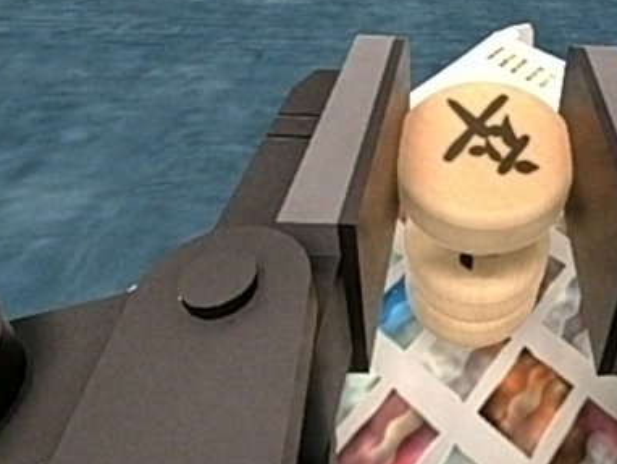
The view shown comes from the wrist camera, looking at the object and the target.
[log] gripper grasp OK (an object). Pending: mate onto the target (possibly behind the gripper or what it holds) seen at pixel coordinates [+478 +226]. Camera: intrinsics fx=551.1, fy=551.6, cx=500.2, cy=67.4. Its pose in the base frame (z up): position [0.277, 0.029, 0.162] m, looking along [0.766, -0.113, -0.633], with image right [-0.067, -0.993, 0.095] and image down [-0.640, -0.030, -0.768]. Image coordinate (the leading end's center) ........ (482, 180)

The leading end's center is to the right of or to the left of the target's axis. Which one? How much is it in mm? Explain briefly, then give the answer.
Leading end at (482, 180), target at (478, 226)
Gap along the axis ≈ 15.8 mm
Pushed straight on, it lands at (475, 240)
Its miss has a component of 1.7 px left
Scale that way ≈ 5.86 px/mm
Offset = 1.7 / 5.86 = 0.3 mm
Answer: left, 0.3 mm

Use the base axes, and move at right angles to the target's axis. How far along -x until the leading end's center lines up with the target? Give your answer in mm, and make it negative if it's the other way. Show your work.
Move right ≈ 0.3 mm, along [-0.14, -0.99, 0.00]
Move to the far side ≈ 2.8 mm, along [0.99, -0.14, 0.00]
x: 0.3 × -0.14 + 2.8 × 0.99 = 2.7 mm
Answer: -2.7

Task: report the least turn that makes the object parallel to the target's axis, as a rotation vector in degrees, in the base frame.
[1, 4, 0]

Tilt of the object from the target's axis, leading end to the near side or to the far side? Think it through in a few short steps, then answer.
If it were straight, the object would be seen about 39° from end-on
It's seen about 35° from end-on
Its rear end leans 39 - 35 = 4° to the near side, so its leading end points to the far side
Answer: far side

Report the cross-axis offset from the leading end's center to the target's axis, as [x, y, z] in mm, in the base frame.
[2.7, -0.7, 0.0]

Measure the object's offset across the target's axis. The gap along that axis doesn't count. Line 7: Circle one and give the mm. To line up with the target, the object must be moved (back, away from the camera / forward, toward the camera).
Back, away from the camera, 2.8 mm

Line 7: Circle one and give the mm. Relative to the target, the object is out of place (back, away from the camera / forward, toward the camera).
Forward, toward the camera, 2.8 mm

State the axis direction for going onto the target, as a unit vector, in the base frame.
[0.00, 0.00, -1.00]

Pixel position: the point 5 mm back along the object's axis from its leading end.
(484, 160)

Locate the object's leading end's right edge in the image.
(566, 189)

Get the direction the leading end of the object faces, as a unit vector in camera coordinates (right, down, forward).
[-0.08, 0.72, 0.69]

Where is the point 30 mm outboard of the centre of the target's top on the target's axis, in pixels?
(494, 99)
